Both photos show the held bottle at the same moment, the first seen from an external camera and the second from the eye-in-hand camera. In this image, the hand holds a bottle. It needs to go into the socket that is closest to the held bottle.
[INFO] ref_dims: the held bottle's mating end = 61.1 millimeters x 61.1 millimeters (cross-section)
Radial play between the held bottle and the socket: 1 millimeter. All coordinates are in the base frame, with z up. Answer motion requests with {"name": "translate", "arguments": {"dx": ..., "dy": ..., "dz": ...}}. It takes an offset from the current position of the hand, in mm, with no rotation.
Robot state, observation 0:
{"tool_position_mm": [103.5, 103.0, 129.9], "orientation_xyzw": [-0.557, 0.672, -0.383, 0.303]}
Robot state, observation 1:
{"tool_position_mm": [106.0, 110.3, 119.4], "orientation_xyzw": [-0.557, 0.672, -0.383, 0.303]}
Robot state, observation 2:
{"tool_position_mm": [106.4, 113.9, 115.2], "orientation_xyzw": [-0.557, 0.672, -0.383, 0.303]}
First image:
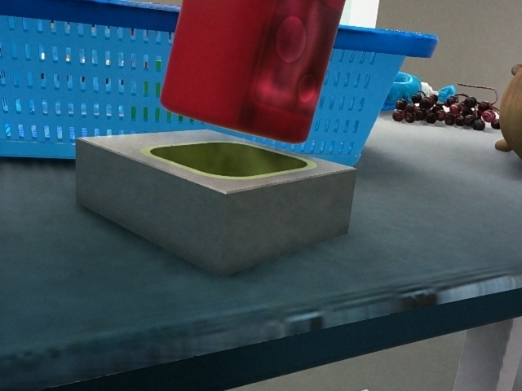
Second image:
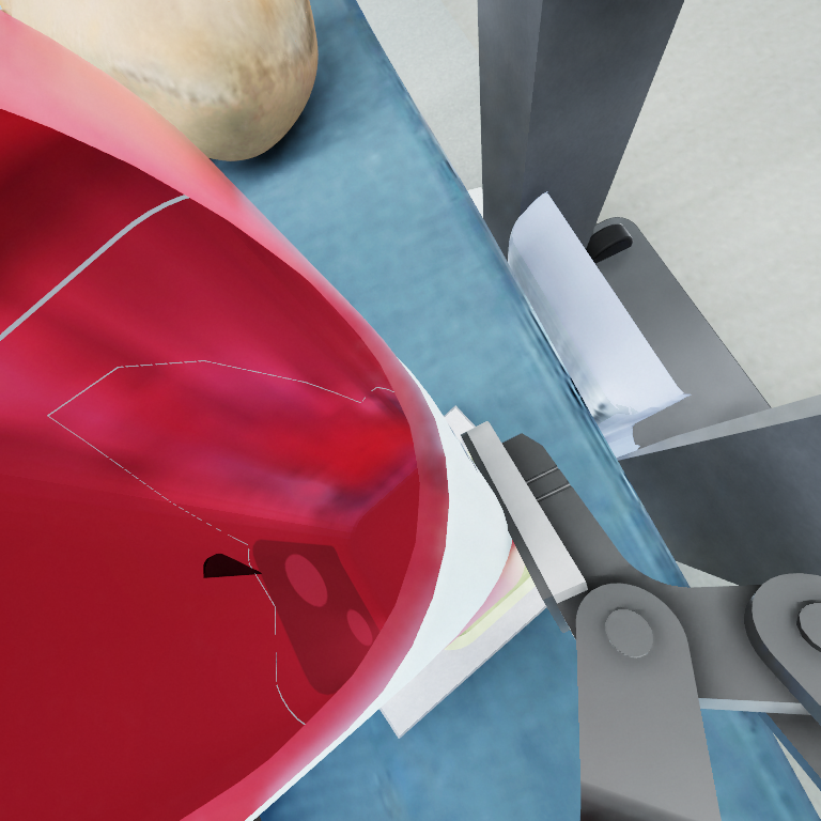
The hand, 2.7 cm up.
{"name": "translate", "arguments": {"dx": 0.0, "dy": 0.0, "dz": 27.0}}
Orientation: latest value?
[-0.557, 0.672, -0.383, 0.303]
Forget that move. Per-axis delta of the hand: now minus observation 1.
[0.4, 3.6, -4.2]
